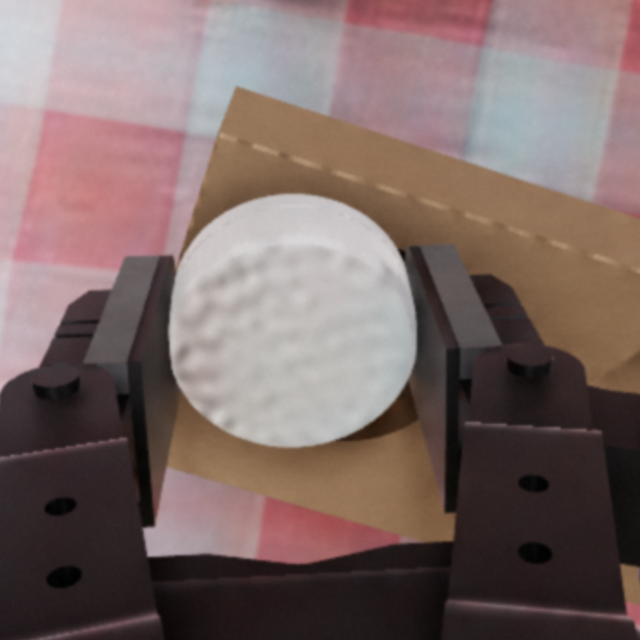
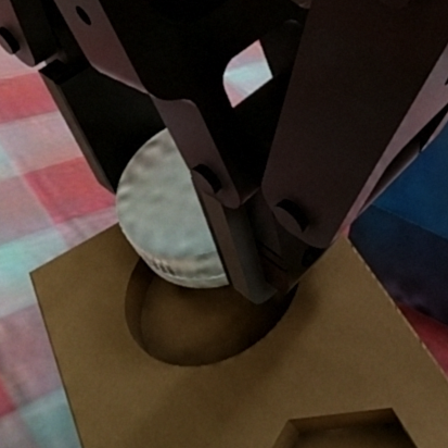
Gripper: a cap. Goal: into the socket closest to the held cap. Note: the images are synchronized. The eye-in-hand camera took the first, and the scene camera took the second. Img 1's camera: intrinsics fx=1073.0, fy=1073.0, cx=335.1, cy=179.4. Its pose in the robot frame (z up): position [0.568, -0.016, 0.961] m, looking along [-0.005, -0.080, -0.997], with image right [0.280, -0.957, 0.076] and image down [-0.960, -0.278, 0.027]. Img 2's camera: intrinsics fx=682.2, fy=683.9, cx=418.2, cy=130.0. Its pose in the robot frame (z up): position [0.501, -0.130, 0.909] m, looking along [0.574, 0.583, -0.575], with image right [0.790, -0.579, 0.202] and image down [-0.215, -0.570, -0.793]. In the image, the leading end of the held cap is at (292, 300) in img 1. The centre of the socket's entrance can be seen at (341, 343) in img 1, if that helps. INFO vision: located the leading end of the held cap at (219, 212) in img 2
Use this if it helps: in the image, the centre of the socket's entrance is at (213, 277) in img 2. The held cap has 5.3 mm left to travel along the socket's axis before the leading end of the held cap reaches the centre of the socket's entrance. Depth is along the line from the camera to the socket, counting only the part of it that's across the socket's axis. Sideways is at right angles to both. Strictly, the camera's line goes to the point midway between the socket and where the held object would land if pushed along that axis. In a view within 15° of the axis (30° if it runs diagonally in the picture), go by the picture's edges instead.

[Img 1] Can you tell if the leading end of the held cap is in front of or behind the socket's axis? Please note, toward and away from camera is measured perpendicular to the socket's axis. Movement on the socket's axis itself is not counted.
In front
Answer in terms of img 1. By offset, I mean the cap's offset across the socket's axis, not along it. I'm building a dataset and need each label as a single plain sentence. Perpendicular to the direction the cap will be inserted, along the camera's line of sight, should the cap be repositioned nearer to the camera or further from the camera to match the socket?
It should be repositioned further from the camera.
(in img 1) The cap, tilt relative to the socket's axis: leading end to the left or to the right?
Left
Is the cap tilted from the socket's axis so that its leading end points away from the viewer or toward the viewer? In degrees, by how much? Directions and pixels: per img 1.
Away, 1 deg
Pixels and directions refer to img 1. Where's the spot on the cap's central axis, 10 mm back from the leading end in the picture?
(293, 336)
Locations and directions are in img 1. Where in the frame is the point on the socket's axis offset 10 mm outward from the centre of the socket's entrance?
(339, 379)
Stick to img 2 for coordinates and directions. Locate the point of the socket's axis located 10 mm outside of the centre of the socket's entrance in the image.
(195, 253)
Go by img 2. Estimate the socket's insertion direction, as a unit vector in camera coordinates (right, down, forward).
[0.13, 0.64, 0.76]
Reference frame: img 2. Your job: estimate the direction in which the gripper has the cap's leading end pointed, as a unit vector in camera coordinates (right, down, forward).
[0.05, 0.60, 0.80]
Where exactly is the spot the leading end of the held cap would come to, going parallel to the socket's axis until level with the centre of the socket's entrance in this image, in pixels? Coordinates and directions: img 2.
(228, 225)
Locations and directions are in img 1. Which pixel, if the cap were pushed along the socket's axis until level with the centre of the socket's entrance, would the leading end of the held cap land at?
(294, 283)
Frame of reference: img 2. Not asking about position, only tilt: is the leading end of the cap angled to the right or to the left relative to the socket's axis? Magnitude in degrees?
Left, 1 deg
